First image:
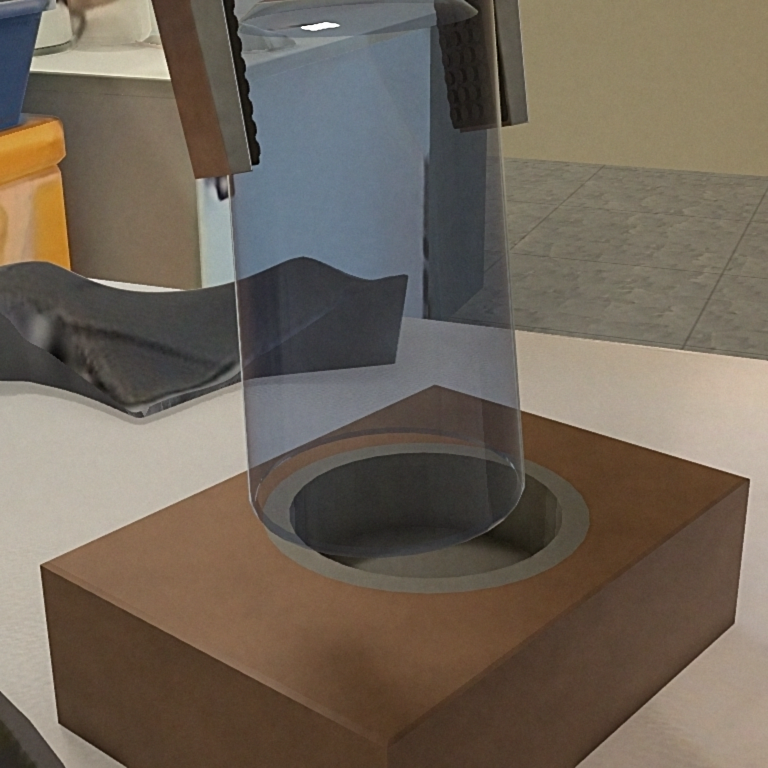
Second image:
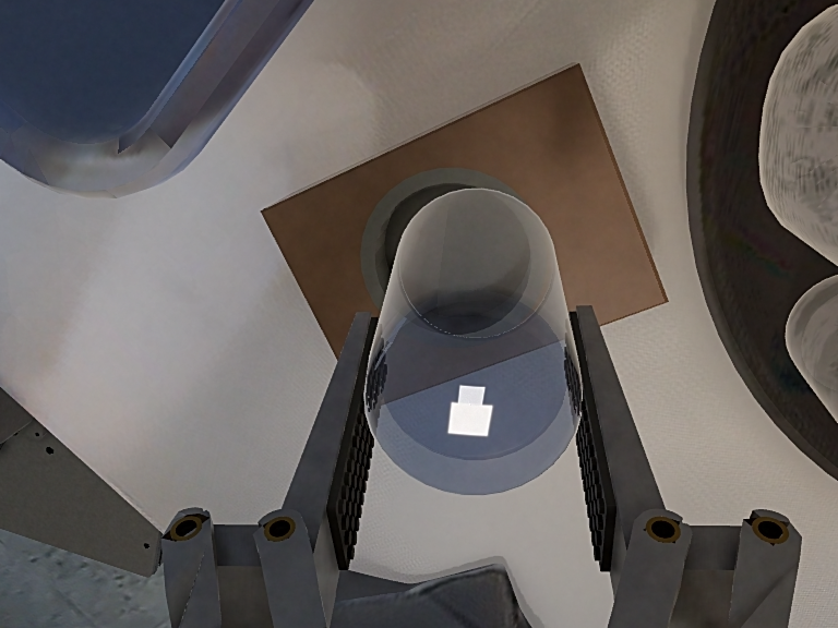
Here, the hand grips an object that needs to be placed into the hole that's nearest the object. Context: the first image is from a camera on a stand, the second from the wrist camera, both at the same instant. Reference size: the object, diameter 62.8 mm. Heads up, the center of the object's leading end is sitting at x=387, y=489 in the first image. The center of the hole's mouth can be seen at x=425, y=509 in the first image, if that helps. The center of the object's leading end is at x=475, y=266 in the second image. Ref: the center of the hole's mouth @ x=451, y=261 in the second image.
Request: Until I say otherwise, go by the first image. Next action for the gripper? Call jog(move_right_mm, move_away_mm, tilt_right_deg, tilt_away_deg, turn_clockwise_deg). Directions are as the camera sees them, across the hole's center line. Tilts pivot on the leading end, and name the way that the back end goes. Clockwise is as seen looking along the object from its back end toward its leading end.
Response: jog(8.9, 4.8, 3, 1, 0)
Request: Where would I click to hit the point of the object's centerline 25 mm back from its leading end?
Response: x=380, y=389
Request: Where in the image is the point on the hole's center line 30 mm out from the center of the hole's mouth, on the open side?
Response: x=426, y=390
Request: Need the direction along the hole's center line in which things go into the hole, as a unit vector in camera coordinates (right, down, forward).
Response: [0.01, 0.93, 0.37]
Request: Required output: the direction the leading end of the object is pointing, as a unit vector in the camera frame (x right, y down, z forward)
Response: [0.06, 0.92, 0.39]
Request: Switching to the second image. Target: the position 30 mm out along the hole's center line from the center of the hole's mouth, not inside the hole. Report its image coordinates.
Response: x=444, y=283
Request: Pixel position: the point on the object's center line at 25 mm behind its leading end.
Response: x=474, y=285
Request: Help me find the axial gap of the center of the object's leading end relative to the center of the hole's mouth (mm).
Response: 7.5
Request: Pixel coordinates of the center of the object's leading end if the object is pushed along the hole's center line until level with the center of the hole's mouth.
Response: x=476, y=261
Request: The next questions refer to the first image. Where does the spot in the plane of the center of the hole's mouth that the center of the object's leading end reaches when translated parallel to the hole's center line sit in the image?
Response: x=387, y=518
